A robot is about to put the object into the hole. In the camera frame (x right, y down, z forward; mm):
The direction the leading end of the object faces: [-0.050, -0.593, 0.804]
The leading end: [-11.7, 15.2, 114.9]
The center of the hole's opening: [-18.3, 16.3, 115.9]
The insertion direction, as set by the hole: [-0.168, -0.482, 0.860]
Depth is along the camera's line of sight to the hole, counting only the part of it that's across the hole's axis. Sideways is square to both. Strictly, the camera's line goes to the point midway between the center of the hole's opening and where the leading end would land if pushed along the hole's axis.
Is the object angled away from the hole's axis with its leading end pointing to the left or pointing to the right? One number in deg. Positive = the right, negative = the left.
6.8
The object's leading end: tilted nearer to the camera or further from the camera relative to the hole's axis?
nearer
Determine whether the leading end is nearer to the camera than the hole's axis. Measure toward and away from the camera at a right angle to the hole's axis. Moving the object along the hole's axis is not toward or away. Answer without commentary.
yes
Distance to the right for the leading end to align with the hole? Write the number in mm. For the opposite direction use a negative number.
-6.5
